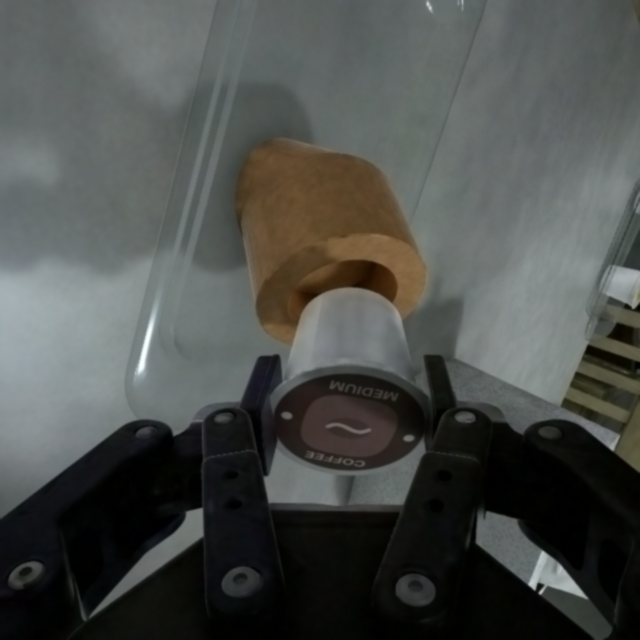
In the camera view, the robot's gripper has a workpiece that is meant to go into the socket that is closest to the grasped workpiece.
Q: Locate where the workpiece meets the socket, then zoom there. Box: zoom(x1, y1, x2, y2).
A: zoom(200, 170, 520, 490)
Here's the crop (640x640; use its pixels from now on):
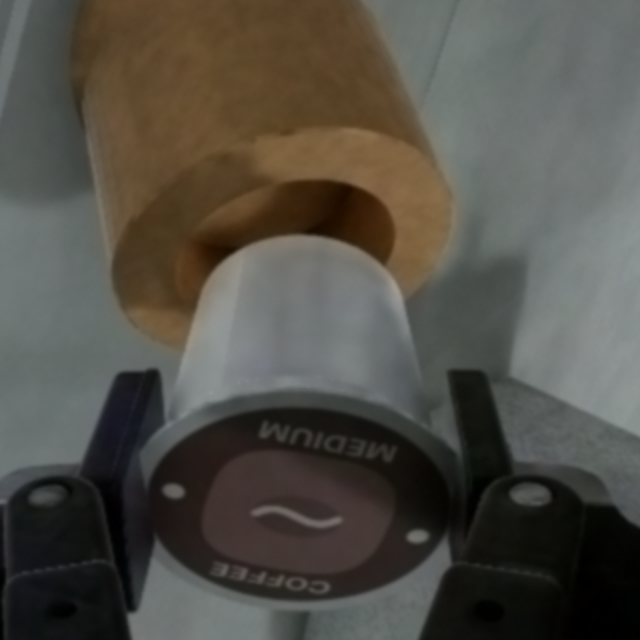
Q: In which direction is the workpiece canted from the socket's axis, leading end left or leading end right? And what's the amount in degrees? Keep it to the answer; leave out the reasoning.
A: right, 11.4 deg
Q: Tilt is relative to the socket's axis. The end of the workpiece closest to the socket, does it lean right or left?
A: It leans right.
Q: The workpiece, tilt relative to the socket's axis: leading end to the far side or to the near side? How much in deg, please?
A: far side, 14.7 deg
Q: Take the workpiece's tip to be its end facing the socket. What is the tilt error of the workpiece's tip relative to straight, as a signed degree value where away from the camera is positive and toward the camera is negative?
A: +14.7°
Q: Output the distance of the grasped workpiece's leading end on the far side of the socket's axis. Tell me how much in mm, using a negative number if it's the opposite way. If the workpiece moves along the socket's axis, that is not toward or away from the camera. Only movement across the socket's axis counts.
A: -0.3
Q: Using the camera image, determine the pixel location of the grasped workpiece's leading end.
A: (300, 315)
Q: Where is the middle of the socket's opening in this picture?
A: (286, 258)
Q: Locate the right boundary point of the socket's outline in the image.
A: (394, 226)
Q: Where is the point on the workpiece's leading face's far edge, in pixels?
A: (316, 387)
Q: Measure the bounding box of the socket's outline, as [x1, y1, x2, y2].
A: [175, 180, 395, 327]
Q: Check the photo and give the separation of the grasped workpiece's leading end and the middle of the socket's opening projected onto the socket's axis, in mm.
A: 13.1 mm
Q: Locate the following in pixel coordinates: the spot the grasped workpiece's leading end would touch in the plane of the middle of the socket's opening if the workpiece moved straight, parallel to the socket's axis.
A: (283, 258)
